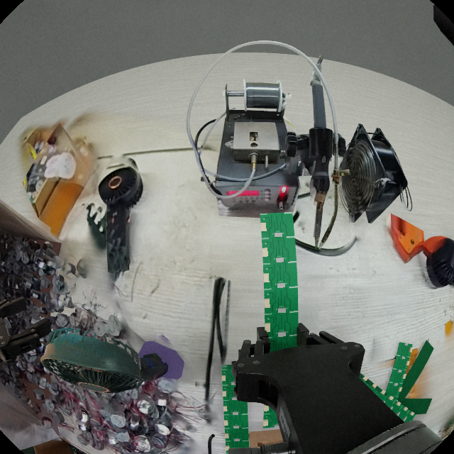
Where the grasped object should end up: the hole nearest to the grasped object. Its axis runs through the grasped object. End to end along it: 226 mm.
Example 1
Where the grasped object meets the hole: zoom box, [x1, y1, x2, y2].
[230, 354, 330, 454]
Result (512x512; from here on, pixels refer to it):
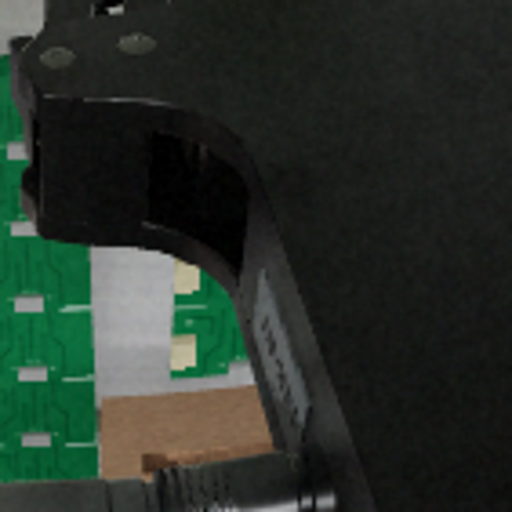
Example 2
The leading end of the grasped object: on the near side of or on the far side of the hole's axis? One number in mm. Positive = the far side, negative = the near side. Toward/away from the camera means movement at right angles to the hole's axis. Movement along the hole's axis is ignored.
1.4
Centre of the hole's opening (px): [222, 457]
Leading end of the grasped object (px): [244, 374]
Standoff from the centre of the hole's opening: 27.0 mm
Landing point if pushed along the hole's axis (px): [240, 452]
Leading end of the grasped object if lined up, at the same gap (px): [225, 379]
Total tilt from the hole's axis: 2 deg
